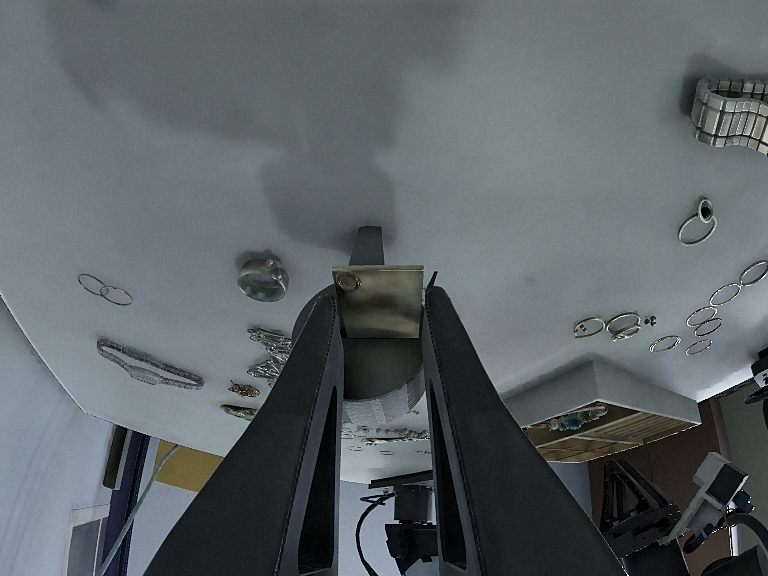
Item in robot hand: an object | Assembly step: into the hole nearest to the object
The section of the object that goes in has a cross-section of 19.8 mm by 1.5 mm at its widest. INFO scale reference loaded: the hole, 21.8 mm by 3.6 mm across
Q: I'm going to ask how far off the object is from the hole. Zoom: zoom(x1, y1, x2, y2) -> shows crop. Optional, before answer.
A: zoom(290, 230, 490, 430)
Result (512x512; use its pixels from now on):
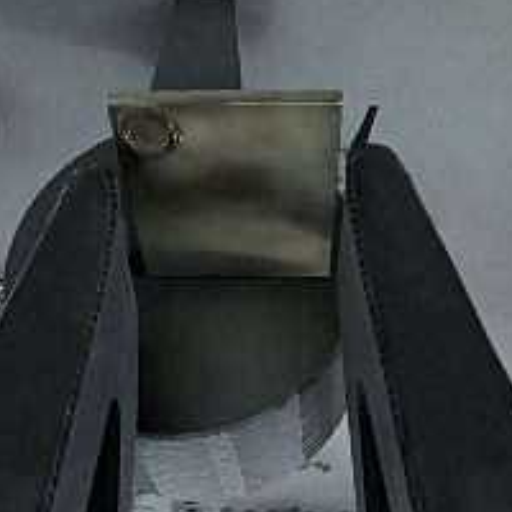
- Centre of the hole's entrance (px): x=179, y=263
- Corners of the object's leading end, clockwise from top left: x=150, y=268, x=328, y=265, x=328, y=277, x=149, y=279
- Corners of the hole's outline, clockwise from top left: x=81, y=248, x=282, y=248, x=281, y=278, x=77, y=277
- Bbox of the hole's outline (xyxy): [77, 248, 282, 278]
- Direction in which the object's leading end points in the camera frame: [0.09, 0.57, 0.81]
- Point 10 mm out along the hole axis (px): x=165, y=213
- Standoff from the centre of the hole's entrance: 1 mm
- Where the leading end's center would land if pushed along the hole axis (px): x=239, y=278
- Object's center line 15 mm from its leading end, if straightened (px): x=224, y=194
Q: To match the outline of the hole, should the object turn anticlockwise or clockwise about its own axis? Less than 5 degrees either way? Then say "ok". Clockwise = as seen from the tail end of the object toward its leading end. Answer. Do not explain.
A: ok
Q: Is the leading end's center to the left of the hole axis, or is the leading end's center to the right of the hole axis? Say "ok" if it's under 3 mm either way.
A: Right
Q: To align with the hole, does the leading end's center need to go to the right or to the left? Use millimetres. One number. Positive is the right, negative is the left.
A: -6
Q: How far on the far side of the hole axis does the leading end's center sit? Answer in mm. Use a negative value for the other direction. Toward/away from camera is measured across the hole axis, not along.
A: -3
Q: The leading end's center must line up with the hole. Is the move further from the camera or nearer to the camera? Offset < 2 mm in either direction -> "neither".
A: Further
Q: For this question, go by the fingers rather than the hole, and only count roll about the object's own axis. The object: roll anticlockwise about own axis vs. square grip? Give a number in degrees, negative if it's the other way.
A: -2
